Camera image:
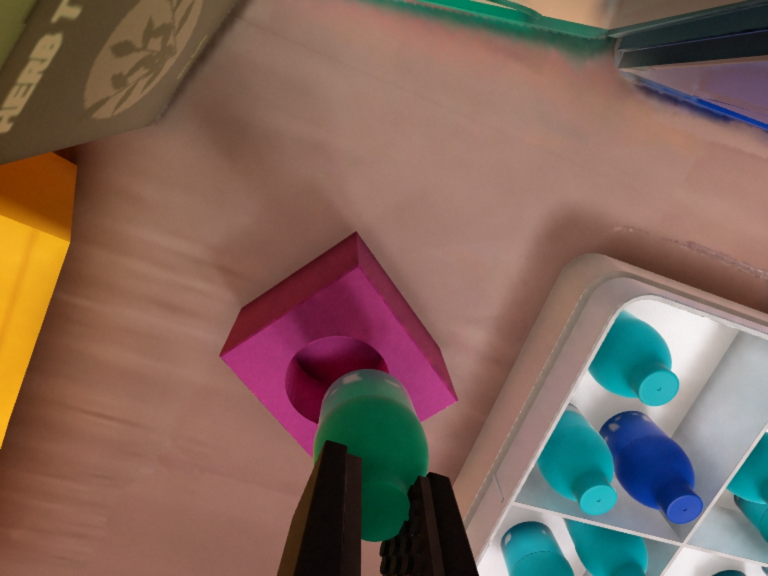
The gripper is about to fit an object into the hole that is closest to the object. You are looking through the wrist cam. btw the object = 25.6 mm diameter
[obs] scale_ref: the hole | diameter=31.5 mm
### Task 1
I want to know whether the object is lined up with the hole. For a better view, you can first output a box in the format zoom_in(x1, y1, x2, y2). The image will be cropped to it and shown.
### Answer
zoom_in(190, 226, 540, 576)
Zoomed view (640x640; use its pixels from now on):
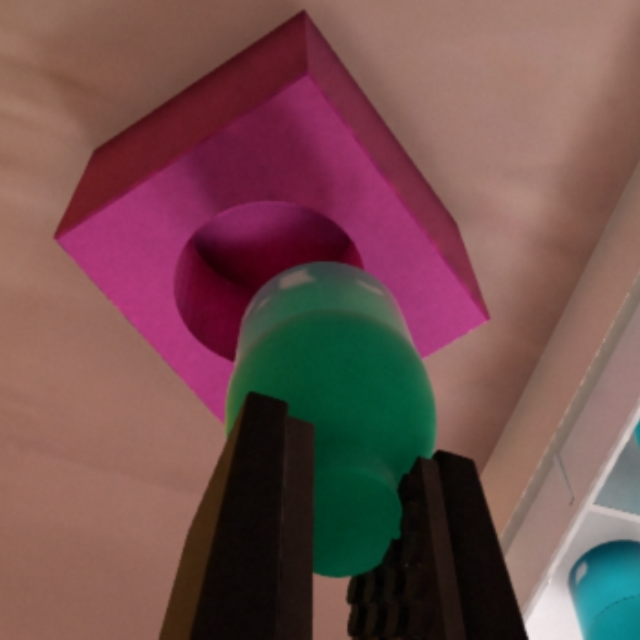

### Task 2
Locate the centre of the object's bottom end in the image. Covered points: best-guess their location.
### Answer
[322, 336]

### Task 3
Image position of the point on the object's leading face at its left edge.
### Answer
[238, 339]

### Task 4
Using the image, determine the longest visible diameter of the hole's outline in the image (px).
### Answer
192

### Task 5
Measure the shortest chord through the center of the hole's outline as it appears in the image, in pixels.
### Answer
166

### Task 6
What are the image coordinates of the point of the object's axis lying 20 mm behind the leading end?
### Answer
[330, 413]

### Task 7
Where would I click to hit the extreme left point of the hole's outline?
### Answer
[173, 289]

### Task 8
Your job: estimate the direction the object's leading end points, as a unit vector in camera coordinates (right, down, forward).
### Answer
[-0.08, -0.25, 0.97]

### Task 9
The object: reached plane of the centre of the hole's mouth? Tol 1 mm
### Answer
no

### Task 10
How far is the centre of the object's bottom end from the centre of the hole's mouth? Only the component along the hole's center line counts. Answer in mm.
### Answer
21.8 mm

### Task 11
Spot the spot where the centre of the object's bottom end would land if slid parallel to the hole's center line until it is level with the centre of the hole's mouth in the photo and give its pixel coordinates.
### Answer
[318, 260]

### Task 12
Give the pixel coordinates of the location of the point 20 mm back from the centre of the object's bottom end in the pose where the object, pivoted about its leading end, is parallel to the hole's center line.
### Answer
[328, 429]

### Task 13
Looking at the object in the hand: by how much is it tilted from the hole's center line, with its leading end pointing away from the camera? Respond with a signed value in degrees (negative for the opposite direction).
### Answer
6

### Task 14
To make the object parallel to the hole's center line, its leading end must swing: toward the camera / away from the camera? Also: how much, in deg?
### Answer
6 degrees toward

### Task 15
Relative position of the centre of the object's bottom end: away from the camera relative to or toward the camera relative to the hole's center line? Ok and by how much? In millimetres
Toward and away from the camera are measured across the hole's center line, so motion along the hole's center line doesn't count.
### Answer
4.9 mm toward

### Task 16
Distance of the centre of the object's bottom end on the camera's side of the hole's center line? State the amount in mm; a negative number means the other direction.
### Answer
4.9

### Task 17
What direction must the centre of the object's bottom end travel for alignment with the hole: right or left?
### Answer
left

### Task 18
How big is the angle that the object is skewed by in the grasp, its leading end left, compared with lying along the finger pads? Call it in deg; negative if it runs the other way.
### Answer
0
